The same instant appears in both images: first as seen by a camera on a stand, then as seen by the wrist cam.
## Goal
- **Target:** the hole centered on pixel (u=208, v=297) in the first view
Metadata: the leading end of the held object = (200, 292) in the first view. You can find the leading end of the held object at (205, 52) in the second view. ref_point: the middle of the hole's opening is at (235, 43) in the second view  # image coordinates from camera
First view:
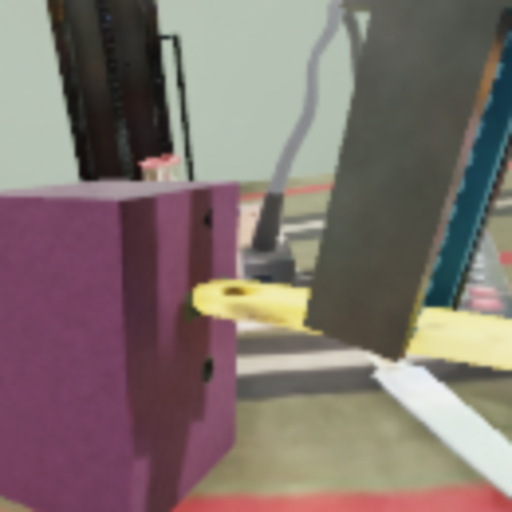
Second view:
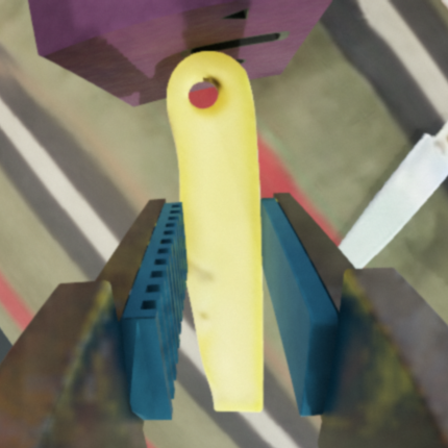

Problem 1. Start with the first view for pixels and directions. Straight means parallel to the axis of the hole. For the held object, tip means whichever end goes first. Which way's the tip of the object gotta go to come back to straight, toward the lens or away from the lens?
Toward
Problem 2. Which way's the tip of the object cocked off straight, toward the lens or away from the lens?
Away
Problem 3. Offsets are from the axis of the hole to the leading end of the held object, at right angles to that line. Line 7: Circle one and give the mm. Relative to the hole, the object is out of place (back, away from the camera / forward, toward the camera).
Forward, toward the camera, 7.7 mm
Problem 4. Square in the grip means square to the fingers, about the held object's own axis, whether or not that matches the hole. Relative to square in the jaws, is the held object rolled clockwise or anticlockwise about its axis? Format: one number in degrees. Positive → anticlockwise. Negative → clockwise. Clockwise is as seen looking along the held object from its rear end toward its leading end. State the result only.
1
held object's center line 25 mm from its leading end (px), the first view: (302, 309)
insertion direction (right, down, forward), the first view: [-0.84, -0.13, 0.52]
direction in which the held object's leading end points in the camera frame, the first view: [-0.77, -0.16, 0.62]
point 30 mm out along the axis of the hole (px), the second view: (265, 168)
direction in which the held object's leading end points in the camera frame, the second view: [-0.10, -0.94, -0.33]
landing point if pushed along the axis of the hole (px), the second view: (203, 46)
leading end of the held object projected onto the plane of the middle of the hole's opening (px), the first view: (194, 291)
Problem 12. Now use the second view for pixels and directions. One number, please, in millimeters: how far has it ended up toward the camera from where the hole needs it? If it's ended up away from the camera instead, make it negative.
+3.4 mm
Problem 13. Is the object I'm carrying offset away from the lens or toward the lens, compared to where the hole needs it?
It's offset toward the lens.
